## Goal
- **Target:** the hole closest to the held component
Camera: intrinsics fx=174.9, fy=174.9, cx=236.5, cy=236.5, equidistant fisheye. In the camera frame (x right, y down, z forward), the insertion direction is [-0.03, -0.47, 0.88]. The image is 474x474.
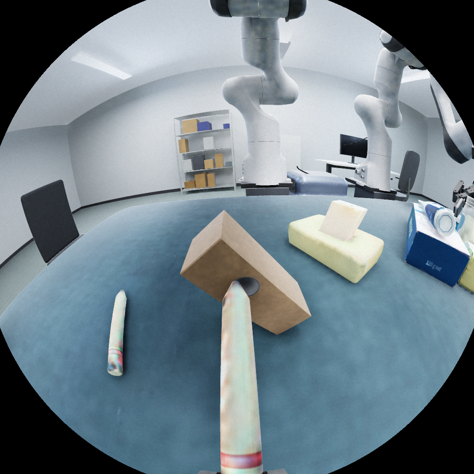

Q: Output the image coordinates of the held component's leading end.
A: [235, 282]
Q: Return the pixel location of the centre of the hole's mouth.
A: [245, 287]
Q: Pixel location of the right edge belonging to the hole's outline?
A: [258, 286]
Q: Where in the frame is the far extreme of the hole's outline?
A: [245, 296]
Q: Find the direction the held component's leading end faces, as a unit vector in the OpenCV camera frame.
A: [-0.03, -0.55, 0.84]
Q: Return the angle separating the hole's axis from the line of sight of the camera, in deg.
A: 45
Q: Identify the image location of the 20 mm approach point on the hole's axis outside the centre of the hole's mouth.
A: [248, 318]
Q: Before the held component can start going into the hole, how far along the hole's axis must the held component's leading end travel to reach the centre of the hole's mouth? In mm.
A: 2 mm
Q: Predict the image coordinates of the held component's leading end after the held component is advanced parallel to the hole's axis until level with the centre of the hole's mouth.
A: [235, 279]
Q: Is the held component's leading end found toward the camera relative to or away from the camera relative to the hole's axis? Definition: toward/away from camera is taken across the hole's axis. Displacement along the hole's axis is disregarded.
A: Toward
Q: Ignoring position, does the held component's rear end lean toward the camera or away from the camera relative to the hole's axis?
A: Away
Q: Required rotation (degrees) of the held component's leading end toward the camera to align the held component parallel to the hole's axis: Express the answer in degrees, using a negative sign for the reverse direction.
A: -5
